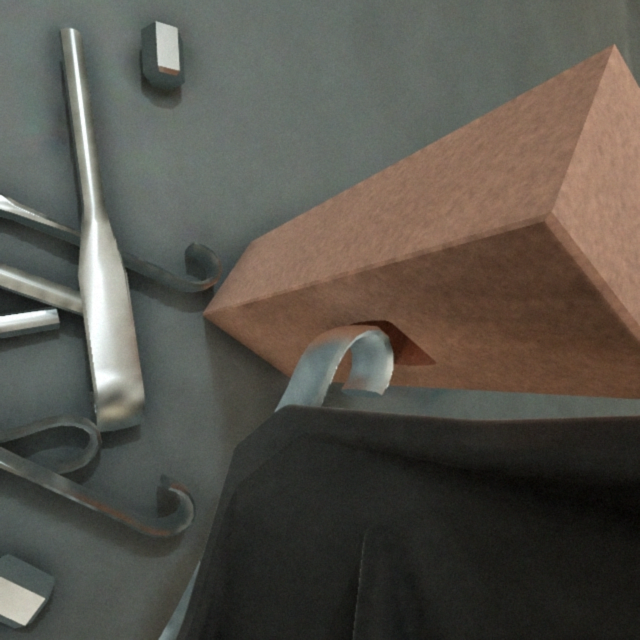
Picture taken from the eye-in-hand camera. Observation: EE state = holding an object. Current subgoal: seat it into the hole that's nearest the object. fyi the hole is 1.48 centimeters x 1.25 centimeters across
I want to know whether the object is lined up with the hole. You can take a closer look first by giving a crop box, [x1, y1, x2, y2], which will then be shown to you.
[210, 160, 480, 430]
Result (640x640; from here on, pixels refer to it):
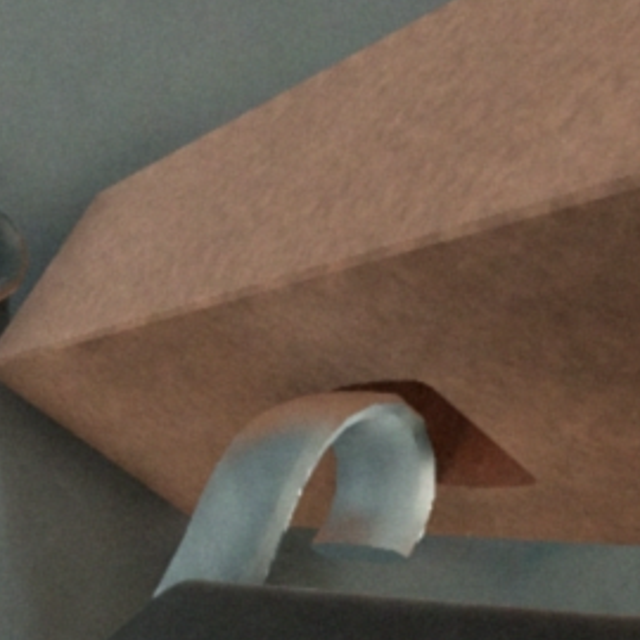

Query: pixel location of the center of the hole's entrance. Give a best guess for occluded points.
(429, 436)

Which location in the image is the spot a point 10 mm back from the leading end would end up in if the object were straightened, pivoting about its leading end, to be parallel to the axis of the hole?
(309, 521)

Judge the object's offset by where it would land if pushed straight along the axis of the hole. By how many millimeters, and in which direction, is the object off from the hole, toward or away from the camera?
5.2 mm toward the camera

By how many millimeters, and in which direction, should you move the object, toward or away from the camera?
5.2 mm away from the camera

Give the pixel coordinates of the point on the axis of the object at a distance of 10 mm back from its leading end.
(312, 521)

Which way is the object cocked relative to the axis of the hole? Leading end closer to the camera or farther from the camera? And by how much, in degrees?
1.3° farther

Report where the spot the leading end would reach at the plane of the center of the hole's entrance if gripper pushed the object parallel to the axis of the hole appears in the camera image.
(380, 382)

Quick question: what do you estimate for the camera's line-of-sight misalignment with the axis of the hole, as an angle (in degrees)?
67.2

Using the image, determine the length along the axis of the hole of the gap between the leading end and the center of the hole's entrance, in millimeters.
2.1

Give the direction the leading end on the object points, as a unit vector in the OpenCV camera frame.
[0.44, -0.81, 0.39]

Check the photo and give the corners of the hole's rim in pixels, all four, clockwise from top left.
(318, 388), (419, 375), (546, 487), (437, 487)

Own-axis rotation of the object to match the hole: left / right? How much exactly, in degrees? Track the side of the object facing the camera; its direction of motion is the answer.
3.3° left

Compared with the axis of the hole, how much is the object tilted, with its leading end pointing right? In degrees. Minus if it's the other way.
-0.9

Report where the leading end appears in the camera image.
(368, 405)
